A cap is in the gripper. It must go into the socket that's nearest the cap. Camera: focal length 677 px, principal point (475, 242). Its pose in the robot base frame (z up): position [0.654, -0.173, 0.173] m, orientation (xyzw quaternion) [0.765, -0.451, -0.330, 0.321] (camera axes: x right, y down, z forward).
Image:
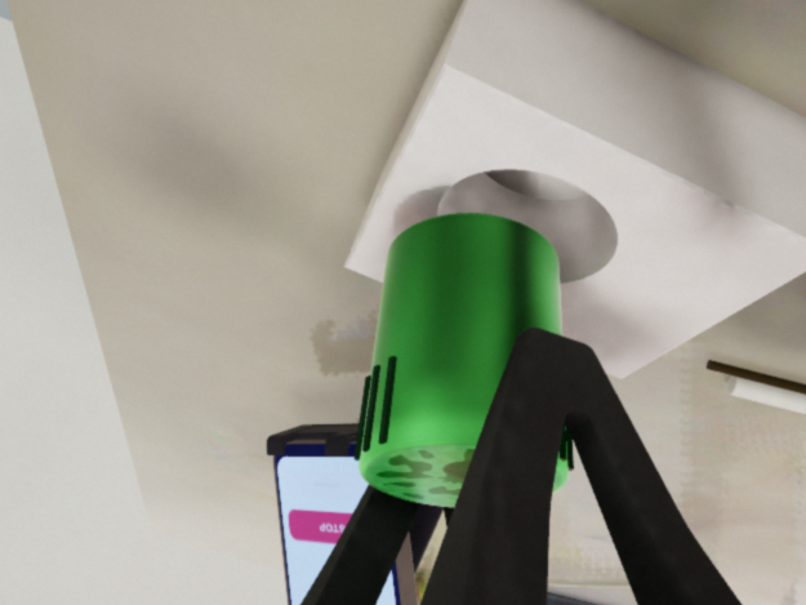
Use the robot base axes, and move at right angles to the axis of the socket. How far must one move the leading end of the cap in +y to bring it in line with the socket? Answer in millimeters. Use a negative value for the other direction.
-9

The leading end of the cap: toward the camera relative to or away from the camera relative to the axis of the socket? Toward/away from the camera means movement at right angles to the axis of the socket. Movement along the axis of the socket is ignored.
away

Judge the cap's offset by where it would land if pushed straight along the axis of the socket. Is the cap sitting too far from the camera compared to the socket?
Yes

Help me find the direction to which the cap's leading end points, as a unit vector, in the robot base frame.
[-0.08, 0.16, -0.98]

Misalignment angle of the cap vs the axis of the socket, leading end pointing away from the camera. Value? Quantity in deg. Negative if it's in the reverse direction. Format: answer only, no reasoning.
2

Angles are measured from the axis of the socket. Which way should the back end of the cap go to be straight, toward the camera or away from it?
Away from the camera, by 2°.

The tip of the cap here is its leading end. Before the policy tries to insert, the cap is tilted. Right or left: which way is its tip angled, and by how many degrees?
Left, 10 degrees

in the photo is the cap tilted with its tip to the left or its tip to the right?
left

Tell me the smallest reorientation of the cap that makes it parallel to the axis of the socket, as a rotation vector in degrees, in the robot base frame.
[-9, -5, 0]

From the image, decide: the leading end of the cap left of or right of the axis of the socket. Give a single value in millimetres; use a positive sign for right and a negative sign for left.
-9

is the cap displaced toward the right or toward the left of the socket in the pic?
toward the left
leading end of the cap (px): (472, 265)
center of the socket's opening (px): (525, 232)
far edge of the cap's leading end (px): (464, 310)
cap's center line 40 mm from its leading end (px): (464, 450)
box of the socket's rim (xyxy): [437, 169, 618, 284]
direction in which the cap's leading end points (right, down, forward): [0.03, -0.80, 0.60]
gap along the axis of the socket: 11 mm
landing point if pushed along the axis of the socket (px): (483, 227)
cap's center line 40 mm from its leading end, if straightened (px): (424, 446)
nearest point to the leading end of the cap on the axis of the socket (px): (516, 272)
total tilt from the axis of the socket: 10°
